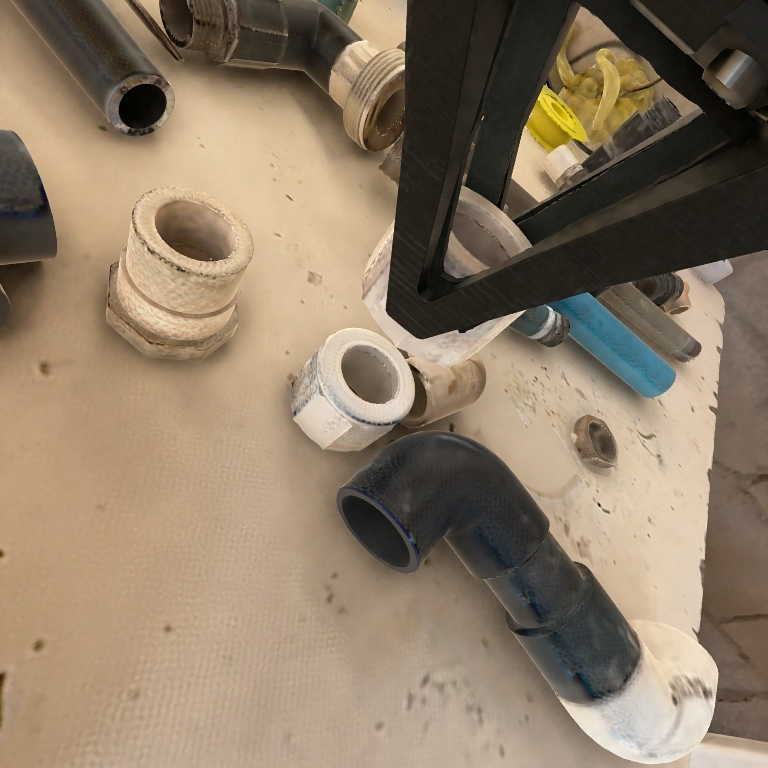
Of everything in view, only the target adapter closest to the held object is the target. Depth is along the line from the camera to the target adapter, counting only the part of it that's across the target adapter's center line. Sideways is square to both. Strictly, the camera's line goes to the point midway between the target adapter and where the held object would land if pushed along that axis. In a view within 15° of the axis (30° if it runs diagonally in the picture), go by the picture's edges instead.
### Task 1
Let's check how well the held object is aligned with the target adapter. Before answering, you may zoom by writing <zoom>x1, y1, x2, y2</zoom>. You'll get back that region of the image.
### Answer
<zoom>210, 120, 580, 490</zoom>
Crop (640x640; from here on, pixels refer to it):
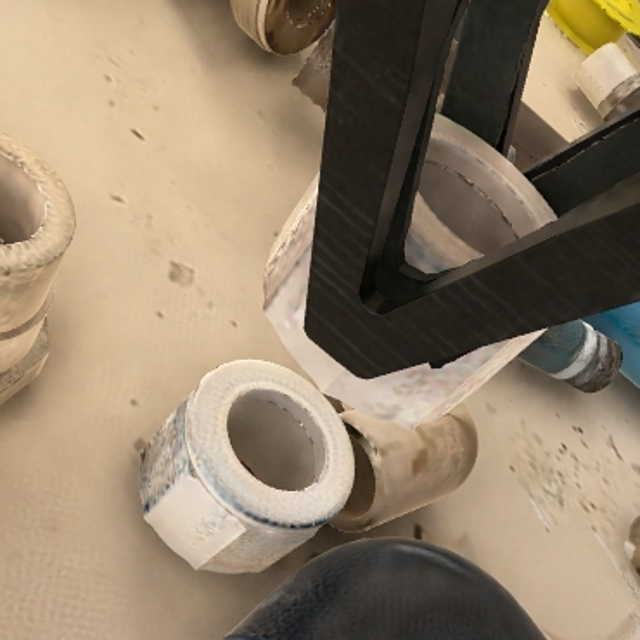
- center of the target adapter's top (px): [278, 438]
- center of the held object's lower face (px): [366, 326]
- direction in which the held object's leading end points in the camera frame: [-0.49, 0.50, 0.71]
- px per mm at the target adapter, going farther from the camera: 3.7
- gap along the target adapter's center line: 35.7 mm
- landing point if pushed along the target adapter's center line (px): [259, 430]
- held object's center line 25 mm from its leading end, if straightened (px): [475, 221]

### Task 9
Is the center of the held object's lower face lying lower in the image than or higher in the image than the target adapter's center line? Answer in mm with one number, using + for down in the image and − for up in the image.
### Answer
-3.8

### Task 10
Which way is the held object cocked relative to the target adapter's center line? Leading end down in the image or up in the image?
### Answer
down

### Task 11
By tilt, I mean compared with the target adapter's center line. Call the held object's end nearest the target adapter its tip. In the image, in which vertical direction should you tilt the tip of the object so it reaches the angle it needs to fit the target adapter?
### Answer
Up

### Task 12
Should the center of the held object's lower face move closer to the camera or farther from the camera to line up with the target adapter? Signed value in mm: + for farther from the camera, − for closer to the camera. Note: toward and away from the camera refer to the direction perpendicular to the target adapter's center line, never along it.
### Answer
+2.2

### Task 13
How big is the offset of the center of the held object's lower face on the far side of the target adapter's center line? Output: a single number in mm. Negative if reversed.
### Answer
-2.2
